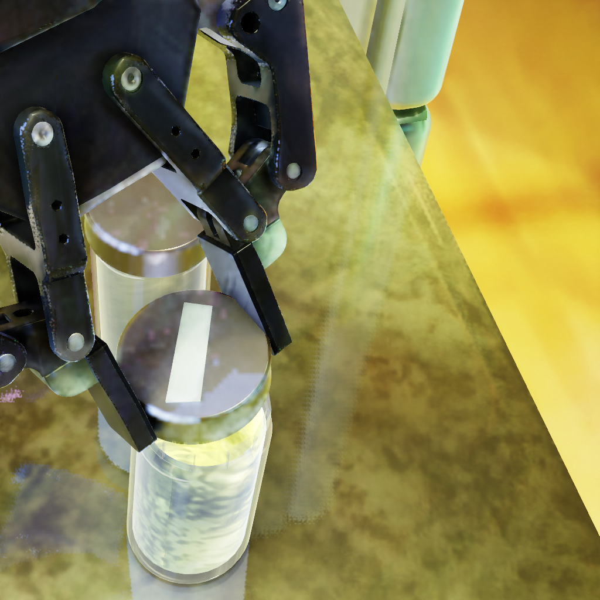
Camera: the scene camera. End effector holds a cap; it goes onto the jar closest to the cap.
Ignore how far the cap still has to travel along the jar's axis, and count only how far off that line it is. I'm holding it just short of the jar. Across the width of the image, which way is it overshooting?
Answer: To the left.
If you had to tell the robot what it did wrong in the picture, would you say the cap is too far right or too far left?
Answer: I'd say it's too far left.
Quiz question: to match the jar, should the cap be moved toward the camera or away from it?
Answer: Toward it
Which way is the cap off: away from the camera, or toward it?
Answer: away
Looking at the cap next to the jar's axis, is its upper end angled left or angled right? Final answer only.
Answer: Left
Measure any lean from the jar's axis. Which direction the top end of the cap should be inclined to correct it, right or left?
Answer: It should be inclined to the right.
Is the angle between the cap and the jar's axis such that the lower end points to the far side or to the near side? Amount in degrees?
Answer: Far side, 4°
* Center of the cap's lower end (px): [194, 376]
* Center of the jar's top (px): [205, 399]
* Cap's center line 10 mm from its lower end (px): [192, 358]
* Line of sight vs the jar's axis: 33°
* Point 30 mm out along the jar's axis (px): [210, 341]
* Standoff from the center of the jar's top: 5.0 mm
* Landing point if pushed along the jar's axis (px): [193, 385]
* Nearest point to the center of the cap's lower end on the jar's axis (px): [206, 390]
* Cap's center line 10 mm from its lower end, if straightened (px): [195, 357]
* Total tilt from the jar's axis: 6°
